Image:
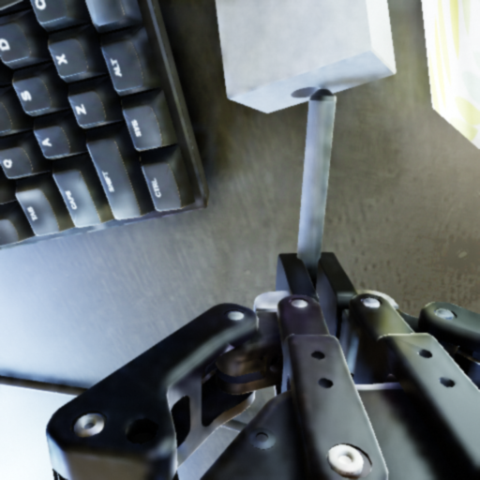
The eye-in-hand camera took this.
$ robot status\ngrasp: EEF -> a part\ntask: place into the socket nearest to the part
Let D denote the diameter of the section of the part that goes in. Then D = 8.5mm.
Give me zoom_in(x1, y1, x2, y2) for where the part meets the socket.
zoom_in(270, 40, 410, 180)
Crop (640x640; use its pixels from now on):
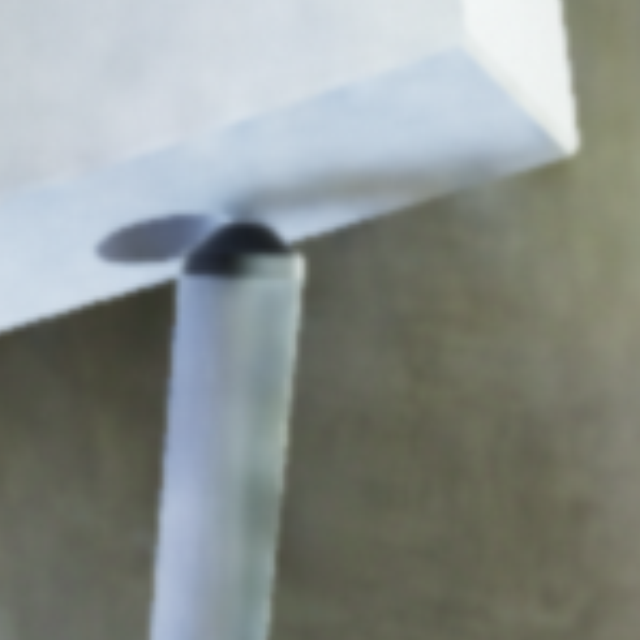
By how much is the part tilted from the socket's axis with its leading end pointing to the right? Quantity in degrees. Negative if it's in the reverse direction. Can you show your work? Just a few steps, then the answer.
Leading end at (245, 219)
20 mm back along its center line: (219, 510)
If it were straight, that would be at (281, 505)
The difference has a component of 61.0 px to the left
At about 14.44 px/mm, that's 61.0 / 14.44 = 4.2 mm
Its back end leans asin(4.2 / 20) = 12° that way, so its leading end points to the right
So: +12
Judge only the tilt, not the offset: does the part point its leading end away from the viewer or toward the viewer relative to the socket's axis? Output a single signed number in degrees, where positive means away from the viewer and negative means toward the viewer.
-19
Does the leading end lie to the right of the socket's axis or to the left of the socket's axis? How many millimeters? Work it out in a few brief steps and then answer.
Leading end at (245, 219), socket at (164, 239)
Gap along the axis ≈ 1.4 mm
Pushed straight in, it lands at (242, 199)
Its miss has a component of 82.7 px to the right
Scale that way ≈ 14.44 px/mm
Offset = 82.7 / 14.44 = 5.7 mm
So: Right, 5.7 mm
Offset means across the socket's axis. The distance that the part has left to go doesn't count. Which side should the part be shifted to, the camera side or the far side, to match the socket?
The far side, 5.5 mm.
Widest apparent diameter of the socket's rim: 142 px
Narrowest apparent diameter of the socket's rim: 44 px
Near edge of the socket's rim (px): (160, 216)
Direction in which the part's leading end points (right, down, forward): [0.03, -0.94, -0.34]
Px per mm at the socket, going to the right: 14.1
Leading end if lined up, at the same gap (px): (167, 259)
